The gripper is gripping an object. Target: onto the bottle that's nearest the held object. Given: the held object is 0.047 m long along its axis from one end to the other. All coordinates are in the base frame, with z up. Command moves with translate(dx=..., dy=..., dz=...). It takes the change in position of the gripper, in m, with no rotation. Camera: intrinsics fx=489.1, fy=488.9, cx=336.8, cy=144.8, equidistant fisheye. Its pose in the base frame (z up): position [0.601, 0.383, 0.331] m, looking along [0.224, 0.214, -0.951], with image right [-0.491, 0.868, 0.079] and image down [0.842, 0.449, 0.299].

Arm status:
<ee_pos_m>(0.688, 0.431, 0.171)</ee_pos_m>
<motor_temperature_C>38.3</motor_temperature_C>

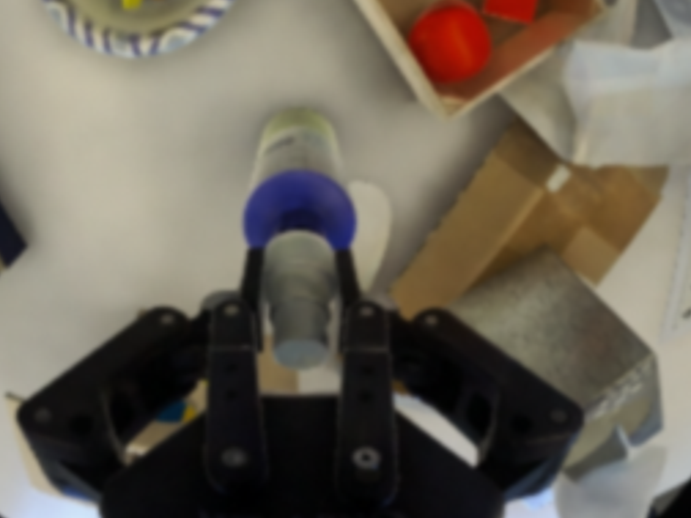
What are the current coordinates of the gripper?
(0.688, 0.431, 0.171)
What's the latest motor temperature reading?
38.3 C
